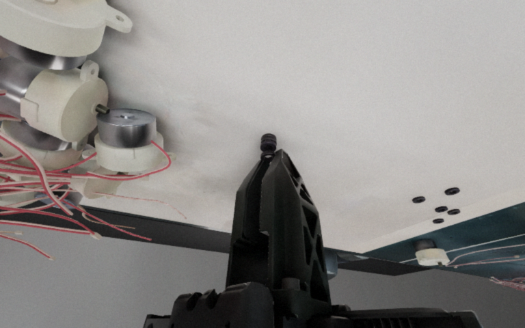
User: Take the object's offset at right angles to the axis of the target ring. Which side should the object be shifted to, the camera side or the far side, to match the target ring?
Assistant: The camera side, 5 mm.
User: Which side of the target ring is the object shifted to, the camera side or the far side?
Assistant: The far side, 5 mm.
